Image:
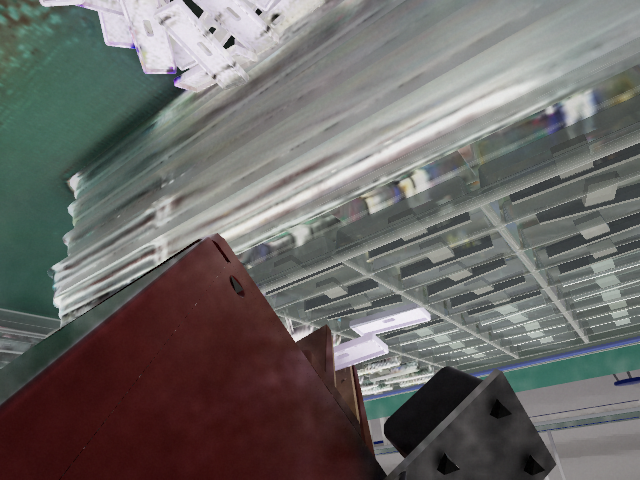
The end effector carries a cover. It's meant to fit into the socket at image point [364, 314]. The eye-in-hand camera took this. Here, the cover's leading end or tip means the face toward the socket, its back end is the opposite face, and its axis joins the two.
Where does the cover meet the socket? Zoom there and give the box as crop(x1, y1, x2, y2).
crop(180, 210, 420, 450)
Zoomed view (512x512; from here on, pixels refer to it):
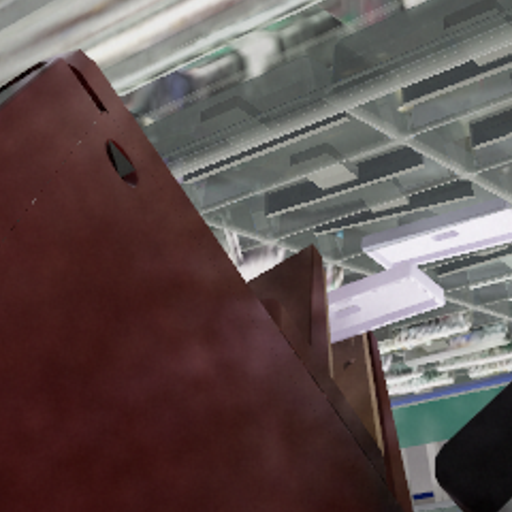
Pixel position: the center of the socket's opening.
[393, 223]
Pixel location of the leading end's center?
[345, 304]
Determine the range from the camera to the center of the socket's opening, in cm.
18.2 cm
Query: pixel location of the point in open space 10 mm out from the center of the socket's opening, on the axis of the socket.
[401, 274]
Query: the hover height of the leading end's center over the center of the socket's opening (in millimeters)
14.4
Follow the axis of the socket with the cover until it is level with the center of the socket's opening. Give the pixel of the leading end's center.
[335, 230]
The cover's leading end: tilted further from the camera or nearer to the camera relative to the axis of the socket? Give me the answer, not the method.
Further
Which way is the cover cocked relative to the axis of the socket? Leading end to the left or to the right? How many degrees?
6 degrees right
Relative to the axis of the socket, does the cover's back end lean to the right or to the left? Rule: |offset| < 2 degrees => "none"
Left
